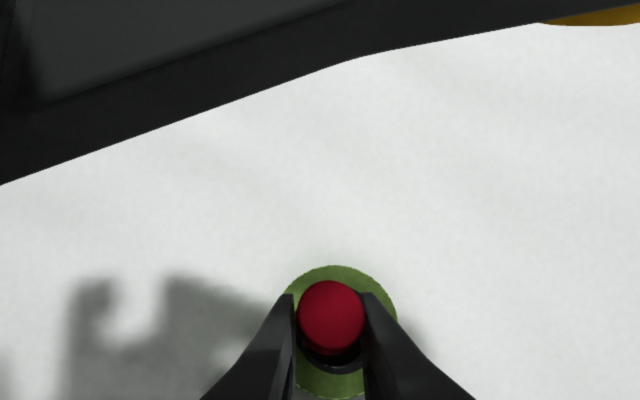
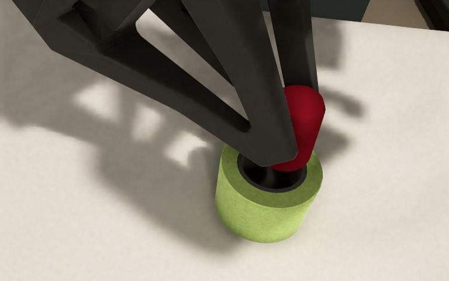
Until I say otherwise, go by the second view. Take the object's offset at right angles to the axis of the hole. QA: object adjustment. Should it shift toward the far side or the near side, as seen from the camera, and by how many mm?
Near side, 2.1 mm
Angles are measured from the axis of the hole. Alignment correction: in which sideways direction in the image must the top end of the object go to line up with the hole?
Right
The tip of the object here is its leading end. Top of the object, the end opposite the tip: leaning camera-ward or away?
Camera-ward
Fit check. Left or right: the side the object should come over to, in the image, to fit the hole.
Left
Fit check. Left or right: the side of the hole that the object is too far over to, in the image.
Right
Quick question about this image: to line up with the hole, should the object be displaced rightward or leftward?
It should be displaced leftward.
